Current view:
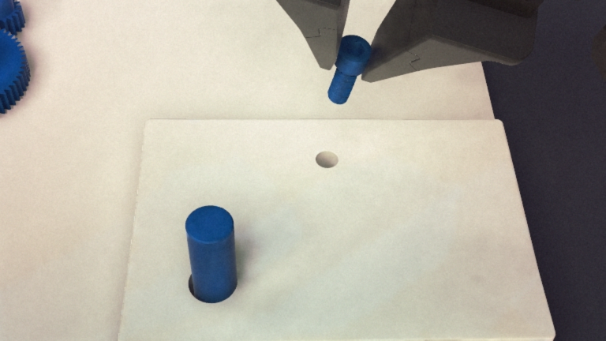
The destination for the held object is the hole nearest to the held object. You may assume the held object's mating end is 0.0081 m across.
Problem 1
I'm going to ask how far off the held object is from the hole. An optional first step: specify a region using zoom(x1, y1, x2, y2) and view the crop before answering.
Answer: zoom(240, 0, 470, 230)
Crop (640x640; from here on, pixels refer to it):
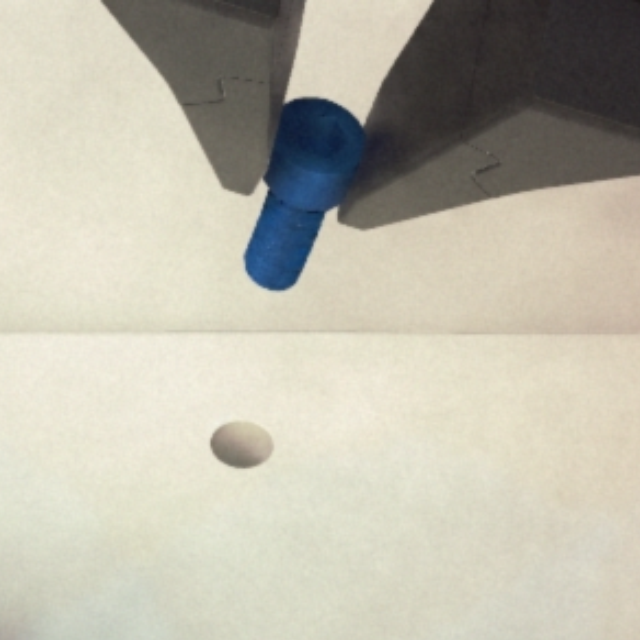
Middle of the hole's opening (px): [242, 443]
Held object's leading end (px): [271, 267]
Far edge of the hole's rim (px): [244, 420]
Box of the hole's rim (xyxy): [211, 420, 272, 466]
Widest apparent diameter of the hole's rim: 61 px
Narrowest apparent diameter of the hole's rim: 46 px
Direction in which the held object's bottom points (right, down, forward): [-0.18, 0.52, 0.83]
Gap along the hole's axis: 35.3 mm
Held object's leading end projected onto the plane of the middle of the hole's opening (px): [255, 441]

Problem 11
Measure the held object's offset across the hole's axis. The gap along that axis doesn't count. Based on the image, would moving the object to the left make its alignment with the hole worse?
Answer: No

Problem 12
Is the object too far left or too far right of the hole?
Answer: right

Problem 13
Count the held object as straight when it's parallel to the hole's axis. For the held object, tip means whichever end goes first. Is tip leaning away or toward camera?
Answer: away

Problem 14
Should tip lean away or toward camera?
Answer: toward

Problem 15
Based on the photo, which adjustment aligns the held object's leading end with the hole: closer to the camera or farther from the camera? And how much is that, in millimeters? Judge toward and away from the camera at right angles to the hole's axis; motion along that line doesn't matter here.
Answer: Closer, 0.6 mm
